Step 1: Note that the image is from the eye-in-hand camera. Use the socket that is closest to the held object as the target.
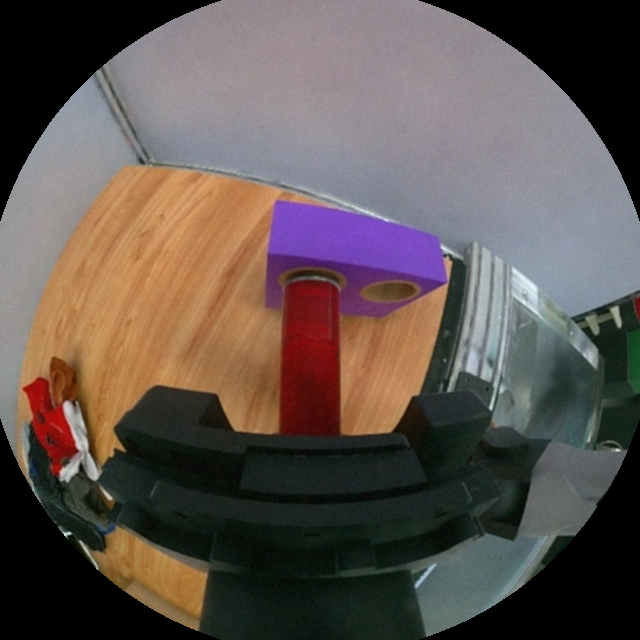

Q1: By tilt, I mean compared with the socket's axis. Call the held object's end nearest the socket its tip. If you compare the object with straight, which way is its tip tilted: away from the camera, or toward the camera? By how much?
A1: Away from the camera, 3 degrees
